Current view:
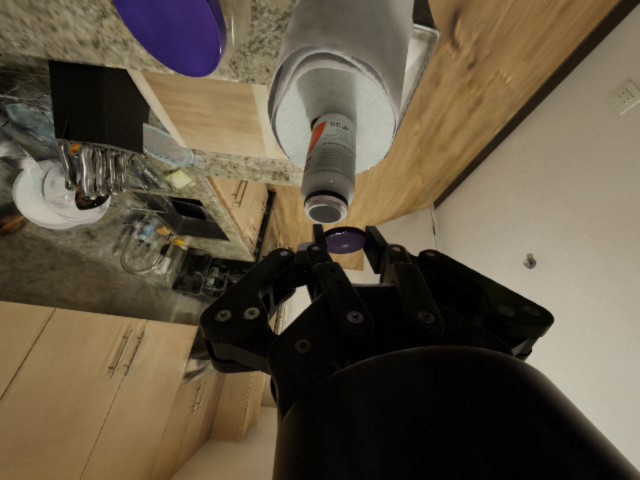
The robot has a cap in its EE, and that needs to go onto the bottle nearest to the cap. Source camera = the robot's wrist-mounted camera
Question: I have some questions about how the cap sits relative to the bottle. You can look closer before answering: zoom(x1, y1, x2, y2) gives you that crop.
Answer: zoom(290, 150, 420, 280)
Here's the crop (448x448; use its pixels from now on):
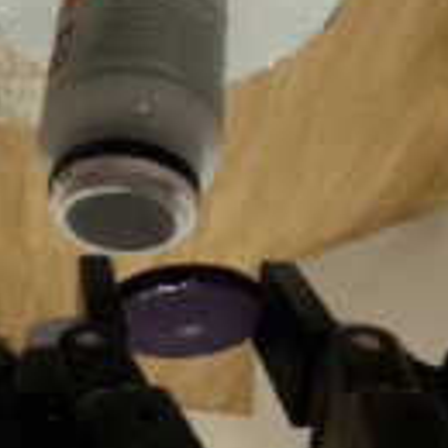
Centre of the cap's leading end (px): [182, 306]
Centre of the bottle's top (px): [120, 224]
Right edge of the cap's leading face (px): [263, 304]
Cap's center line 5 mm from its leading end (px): [184, 325]
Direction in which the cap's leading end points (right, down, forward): [-0.02, -0.88, 0.48]
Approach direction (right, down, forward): [0.10, -0.90, 0.43]
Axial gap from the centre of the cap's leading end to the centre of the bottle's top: 22.3 mm
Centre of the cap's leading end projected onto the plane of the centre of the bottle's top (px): [188, 225]

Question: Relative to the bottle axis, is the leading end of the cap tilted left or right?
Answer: Left

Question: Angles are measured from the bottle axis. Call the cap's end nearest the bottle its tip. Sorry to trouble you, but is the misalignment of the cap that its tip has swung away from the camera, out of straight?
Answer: Yes

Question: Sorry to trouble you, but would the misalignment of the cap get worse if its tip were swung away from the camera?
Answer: Yes

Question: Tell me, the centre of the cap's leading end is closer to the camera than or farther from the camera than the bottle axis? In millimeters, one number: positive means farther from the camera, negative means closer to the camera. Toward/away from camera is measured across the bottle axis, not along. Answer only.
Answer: -2.1

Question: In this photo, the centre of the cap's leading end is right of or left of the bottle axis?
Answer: Right

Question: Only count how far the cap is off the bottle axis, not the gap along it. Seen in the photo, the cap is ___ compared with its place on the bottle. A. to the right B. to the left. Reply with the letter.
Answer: A
